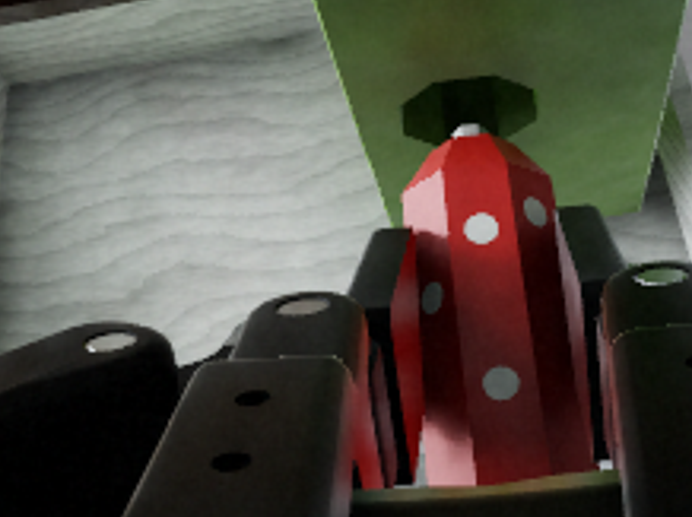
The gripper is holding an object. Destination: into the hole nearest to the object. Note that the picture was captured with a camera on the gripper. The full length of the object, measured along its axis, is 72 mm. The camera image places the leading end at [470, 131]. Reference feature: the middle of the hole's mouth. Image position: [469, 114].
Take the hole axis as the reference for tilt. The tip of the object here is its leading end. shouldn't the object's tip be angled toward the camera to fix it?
yes
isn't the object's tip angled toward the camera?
no
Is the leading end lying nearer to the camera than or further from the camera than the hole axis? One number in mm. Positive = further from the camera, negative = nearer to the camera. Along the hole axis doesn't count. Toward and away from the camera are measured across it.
-3.3
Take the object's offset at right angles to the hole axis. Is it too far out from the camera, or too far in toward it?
Too far in toward the camera, 3.3 mm.
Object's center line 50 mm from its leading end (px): [509, 445]
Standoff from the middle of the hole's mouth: 5.1 mm
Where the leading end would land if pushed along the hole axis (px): [466, 104]
